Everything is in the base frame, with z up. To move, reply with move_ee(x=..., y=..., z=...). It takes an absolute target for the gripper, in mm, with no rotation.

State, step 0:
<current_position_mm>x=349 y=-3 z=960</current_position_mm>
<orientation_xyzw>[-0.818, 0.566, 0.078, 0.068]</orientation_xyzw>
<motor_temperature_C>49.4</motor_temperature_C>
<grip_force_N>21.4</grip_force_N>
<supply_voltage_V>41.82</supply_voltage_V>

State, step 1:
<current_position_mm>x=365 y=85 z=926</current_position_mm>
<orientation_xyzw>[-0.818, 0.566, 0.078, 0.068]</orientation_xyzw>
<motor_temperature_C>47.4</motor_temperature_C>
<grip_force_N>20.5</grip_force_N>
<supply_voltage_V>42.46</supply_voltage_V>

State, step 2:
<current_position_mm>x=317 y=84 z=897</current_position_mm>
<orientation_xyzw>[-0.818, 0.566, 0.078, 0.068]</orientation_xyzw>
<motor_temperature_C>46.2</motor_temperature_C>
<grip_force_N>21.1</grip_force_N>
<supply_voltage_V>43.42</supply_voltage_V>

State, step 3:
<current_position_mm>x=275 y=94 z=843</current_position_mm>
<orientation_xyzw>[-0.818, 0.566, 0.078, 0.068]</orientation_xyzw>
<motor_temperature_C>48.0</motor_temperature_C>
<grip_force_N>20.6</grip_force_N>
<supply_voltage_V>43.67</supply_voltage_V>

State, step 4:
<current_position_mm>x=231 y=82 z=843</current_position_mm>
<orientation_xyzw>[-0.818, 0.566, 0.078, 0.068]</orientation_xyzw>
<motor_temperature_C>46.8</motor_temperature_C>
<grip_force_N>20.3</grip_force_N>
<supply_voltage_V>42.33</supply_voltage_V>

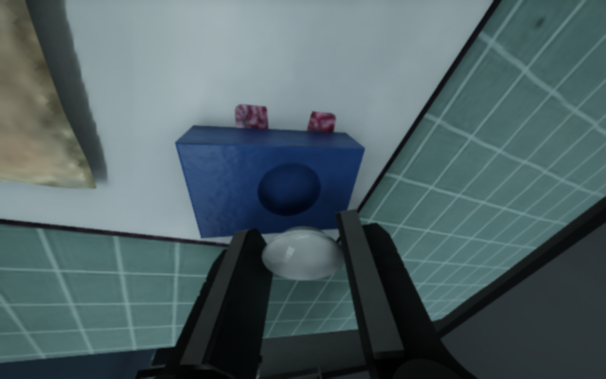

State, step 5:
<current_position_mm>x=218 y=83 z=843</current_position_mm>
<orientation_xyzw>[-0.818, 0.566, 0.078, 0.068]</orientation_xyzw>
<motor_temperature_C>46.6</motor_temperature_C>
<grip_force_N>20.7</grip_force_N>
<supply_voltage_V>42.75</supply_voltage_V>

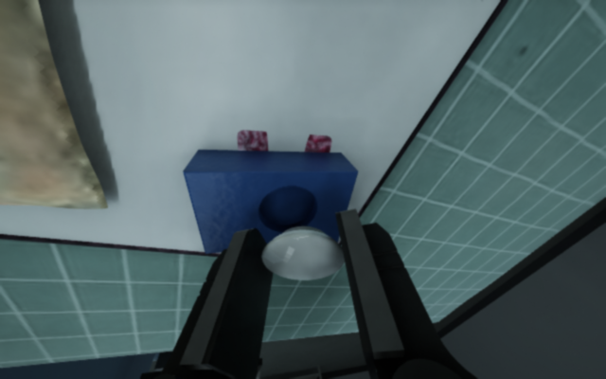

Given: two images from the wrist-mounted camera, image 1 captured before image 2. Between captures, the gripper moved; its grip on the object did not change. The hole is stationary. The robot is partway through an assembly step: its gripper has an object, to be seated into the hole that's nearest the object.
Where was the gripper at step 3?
x=275 y=94 z=843
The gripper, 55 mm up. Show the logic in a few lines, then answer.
Now at x=218 y=83 z=843
Move by x=0 y=0 z=55
x: 218 + 0 = 218
y: 83 + 0 = 83
z: 843 + 55 = 898
Answer: move_ee(x=218, y=83, z=898)
